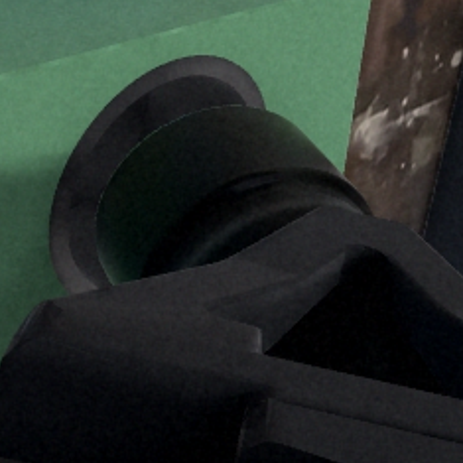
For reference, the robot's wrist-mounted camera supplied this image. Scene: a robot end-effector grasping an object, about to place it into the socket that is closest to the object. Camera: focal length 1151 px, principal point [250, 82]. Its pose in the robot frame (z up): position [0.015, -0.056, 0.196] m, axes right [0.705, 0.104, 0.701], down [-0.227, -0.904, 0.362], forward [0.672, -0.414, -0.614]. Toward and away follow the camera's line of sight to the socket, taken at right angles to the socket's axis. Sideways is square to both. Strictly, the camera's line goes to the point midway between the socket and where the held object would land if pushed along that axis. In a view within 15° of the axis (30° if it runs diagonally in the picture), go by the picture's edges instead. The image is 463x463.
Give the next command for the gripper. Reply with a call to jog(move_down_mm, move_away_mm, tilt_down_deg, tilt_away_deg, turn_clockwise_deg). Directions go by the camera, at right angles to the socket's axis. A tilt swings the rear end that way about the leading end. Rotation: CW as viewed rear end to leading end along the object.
jog(0.9, 3.7, -14, 15, 0)
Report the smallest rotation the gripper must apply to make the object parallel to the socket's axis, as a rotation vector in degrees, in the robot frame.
[-2, 21, 0]
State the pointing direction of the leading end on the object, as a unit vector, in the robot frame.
[0.35, 0.03, -0.93]
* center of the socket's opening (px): [166, 185]
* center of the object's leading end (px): [210, 207]
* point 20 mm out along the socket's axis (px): [239, 231]
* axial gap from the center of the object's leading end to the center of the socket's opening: 14 mm
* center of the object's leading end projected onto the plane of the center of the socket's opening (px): [159, 175]
